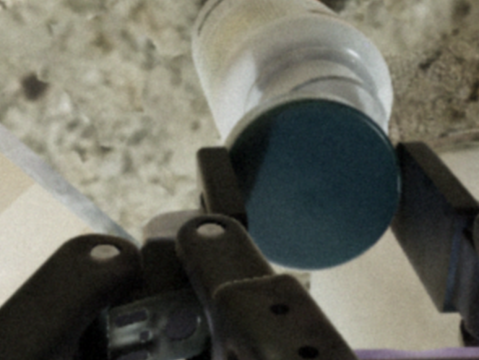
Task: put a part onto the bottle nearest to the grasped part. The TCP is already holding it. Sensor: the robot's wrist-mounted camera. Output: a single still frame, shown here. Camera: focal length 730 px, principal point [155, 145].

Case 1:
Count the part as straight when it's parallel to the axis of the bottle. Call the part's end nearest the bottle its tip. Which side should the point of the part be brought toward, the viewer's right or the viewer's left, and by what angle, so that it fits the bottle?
The viewer's left, 5°

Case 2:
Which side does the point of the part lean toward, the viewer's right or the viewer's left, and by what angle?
The viewer's right, 5°

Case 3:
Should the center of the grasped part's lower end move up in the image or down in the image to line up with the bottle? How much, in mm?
up, 4.2 mm

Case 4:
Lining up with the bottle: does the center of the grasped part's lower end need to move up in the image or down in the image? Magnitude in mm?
up, 4.2 mm

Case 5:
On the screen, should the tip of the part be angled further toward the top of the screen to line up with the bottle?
Yes

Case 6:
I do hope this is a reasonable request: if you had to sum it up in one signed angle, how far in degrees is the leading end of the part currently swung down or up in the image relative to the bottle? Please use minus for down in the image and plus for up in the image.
-9°
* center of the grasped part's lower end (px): [301, 173]
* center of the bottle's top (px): [326, 135]
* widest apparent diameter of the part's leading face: 171 px
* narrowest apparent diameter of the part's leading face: 161 px
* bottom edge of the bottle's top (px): [321, 191]
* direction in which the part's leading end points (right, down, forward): [0.03, -0.22, 0.97]
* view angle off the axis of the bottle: 26°
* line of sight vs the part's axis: 18°
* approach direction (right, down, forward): [-0.05, -0.37, 0.93]
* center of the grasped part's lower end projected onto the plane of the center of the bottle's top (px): [288, 150]
